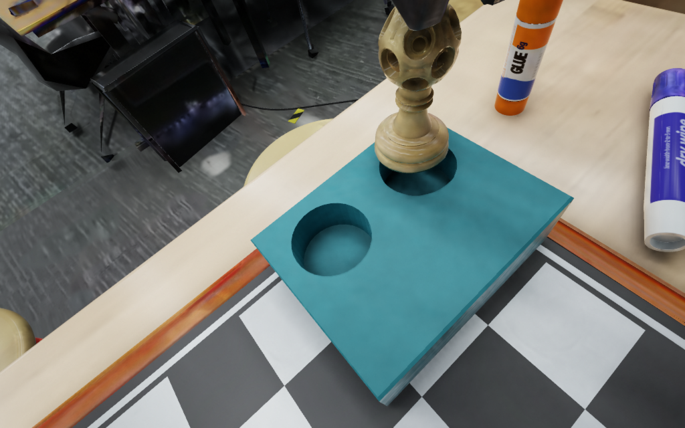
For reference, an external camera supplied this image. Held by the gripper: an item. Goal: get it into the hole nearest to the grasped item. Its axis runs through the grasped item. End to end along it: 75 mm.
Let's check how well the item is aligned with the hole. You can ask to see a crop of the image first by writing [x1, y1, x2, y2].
[260, 0, 540, 280]
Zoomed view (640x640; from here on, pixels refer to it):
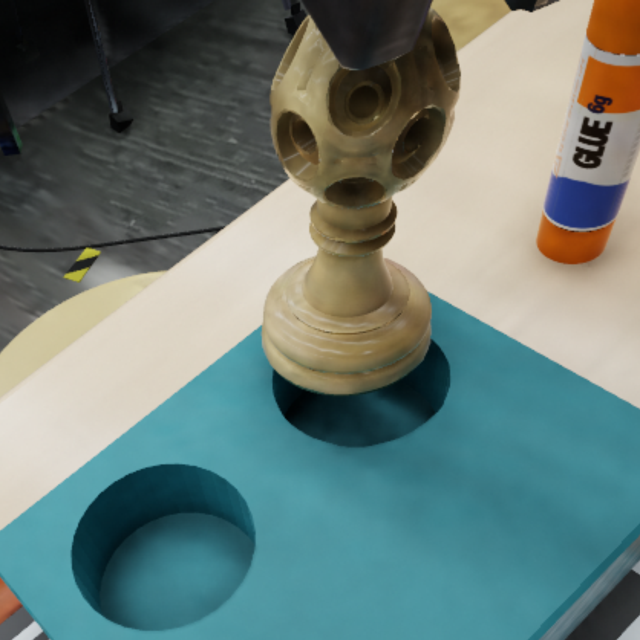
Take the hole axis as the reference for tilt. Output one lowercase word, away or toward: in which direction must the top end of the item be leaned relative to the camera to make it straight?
toward
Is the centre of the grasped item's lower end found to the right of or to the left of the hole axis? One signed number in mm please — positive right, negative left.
-2.7
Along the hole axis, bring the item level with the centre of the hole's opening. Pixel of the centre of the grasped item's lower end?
(344, 362)
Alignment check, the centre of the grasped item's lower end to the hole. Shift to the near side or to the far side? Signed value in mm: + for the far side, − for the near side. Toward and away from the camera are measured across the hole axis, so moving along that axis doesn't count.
-3.5
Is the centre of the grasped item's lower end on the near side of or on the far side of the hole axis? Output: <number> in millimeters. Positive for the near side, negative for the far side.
-3.5
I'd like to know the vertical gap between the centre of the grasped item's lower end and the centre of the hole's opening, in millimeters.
6.9
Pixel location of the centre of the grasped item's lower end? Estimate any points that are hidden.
(343, 337)
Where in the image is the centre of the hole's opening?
(358, 375)
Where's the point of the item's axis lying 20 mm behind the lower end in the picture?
(349, 248)
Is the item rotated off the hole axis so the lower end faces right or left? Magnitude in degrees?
3° left
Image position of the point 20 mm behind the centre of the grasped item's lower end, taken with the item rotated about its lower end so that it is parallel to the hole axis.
(342, 252)
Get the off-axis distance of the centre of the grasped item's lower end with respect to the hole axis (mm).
4.4
